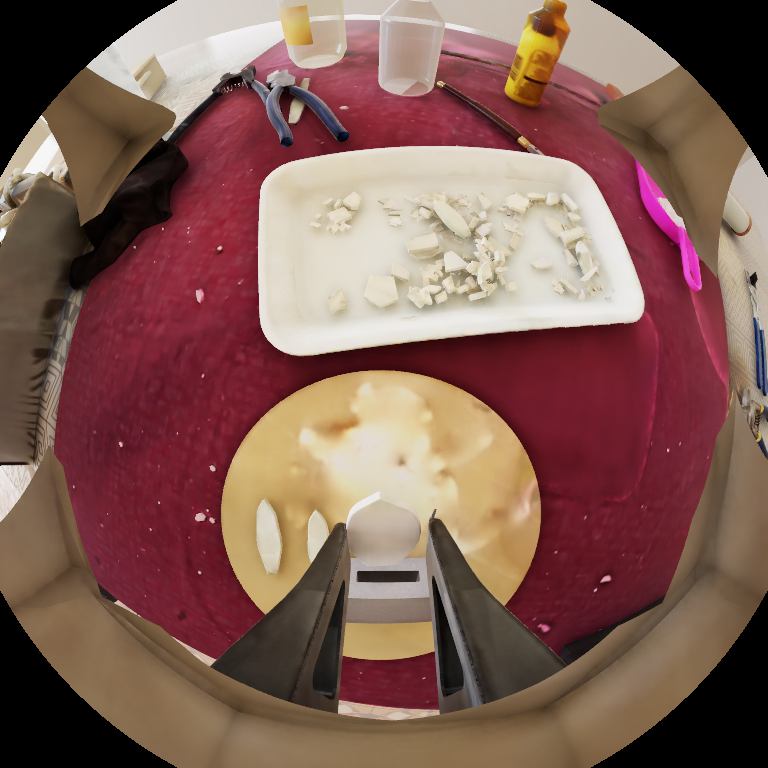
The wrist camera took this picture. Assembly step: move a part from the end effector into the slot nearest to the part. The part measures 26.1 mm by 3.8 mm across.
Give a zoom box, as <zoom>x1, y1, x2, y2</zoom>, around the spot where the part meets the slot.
<zoom>290, 470, 480, 660</zoom>
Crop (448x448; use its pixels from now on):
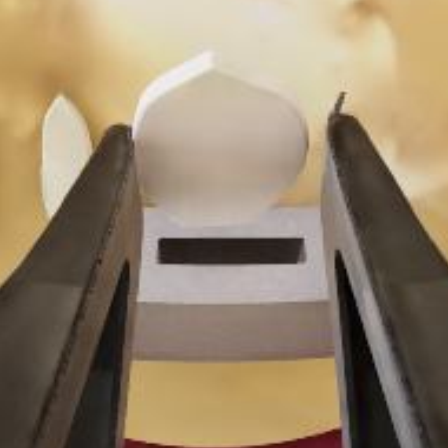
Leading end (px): (213, 219)
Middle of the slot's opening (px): (231, 251)
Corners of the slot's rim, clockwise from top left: (157, 236), (304, 235), (307, 263), (156, 264)
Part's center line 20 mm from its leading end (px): (216, 154)
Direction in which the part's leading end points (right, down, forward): [-0.03, 0.90, 0.43]
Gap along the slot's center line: 20.8 mm
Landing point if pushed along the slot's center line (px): (210, 272)
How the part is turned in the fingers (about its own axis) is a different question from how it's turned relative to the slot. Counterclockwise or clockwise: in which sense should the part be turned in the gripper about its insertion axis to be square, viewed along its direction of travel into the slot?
Clockwise
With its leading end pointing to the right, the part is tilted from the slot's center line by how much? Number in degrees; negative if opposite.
0.0
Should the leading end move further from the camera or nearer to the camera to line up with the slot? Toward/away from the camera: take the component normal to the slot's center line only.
Further
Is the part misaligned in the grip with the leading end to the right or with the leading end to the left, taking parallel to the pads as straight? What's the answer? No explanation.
Left
